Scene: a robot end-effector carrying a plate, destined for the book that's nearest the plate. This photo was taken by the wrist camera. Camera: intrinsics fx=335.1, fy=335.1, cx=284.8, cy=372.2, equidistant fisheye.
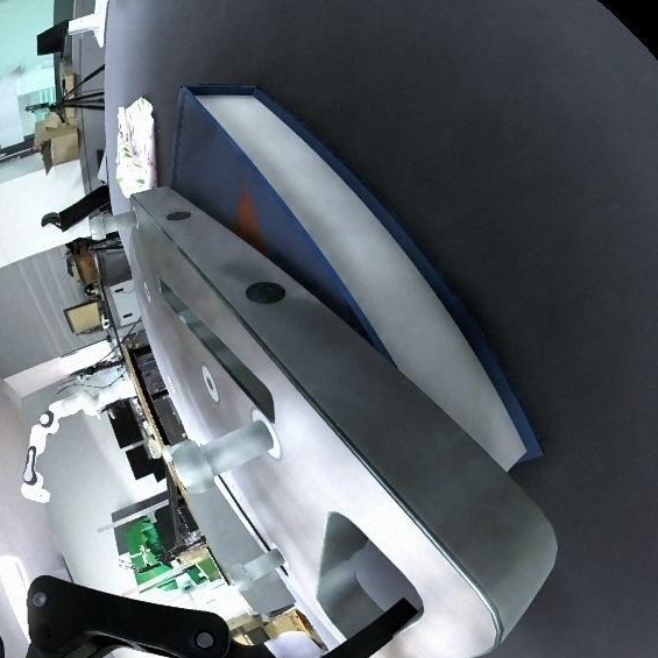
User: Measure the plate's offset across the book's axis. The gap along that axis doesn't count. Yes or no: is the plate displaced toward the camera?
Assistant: Yes
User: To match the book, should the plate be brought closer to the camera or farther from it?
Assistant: Farther
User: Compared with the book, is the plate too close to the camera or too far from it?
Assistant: Too close
